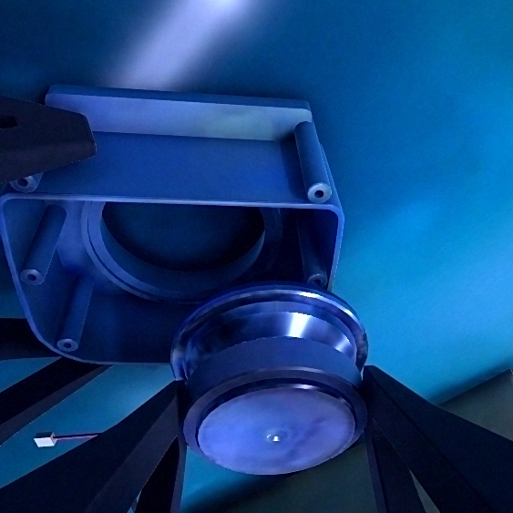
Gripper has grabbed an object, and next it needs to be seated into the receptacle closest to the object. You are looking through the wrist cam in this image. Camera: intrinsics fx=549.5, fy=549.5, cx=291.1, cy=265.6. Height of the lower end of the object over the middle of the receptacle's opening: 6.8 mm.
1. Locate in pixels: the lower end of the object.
x=270, y=350

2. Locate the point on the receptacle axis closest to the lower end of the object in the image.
x=178, y=312

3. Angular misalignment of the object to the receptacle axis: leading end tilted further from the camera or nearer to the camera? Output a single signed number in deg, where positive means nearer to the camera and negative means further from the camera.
0

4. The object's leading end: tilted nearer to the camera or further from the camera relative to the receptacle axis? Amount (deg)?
0°

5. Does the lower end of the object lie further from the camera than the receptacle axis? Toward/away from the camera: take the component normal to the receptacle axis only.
yes

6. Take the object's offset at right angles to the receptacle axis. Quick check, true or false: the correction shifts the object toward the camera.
True

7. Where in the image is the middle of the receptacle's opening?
x=179, y=293

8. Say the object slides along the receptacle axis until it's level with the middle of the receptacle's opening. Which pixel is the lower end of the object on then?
x=268, y=331

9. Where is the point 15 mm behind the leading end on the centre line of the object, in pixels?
x=274, y=396

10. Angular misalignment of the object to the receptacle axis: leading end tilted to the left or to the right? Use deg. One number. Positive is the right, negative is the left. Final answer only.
0
